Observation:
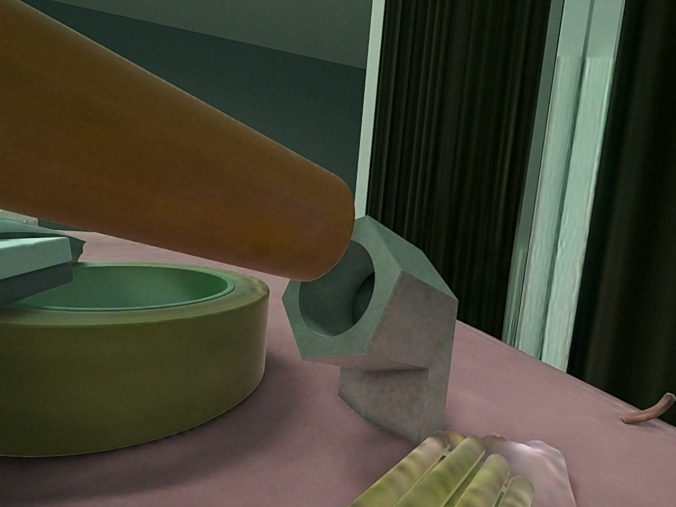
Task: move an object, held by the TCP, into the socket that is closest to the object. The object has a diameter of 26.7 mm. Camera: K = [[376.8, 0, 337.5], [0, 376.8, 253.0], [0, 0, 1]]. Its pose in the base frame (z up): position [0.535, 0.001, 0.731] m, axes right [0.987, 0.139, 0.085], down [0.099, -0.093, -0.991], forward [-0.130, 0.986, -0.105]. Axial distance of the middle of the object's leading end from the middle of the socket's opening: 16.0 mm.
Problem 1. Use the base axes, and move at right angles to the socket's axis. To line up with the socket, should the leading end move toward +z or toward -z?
-z

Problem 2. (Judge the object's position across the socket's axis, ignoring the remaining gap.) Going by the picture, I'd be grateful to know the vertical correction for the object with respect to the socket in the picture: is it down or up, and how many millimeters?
Down, 11.6 mm

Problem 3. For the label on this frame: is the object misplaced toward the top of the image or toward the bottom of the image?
Top

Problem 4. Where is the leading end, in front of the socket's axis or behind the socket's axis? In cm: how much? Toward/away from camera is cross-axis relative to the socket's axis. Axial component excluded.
In front, 0.21 cm

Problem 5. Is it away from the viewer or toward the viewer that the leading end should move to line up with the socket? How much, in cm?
Away, 0.21 cm

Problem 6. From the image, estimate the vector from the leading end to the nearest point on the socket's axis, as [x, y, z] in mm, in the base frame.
[-5.3, -0.6, -10.5]

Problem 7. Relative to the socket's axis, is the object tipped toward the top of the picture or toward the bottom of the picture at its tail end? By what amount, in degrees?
Down, 5.4°

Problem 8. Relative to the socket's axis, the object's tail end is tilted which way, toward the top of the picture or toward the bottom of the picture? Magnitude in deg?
Down, 5.4°

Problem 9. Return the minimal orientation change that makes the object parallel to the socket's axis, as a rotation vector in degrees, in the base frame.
[-4, 3, 0]

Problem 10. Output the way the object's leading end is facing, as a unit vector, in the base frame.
[0.60, 0.76, -0.24]
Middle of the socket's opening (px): (333, 286)
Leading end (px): (316, 228)
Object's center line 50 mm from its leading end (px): (75, 135)
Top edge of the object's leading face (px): (336, 176)
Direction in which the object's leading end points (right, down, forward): [0.68, 0.23, 0.70]
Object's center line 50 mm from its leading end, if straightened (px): (87, 106)
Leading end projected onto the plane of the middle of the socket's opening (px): (356, 249)
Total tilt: 5.4°
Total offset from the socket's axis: 1.18 cm
